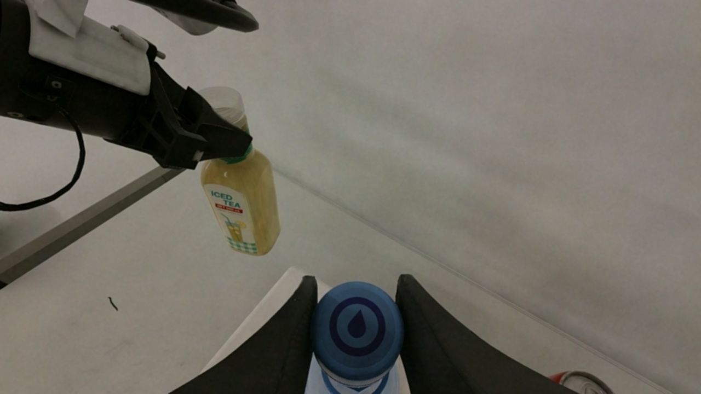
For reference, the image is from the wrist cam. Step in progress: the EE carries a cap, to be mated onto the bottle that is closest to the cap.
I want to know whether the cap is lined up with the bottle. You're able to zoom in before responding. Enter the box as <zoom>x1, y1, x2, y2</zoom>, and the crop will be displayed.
<zoom>270, 244, 420, 394</zoom>
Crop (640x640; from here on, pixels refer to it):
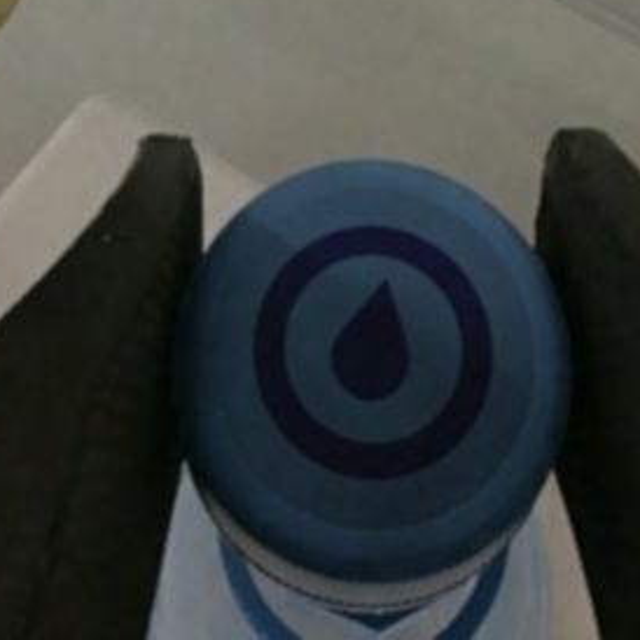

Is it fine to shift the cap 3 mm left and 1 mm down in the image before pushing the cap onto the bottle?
No. That move goes the wrong way. Shift the cap 3 mm right and 1 mm down in the image. Then push it straight on.
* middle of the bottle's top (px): (371, 486)
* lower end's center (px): (366, 390)
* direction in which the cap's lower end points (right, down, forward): [-0.02, 0.63, 0.77]
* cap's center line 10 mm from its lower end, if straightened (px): (375, 355)
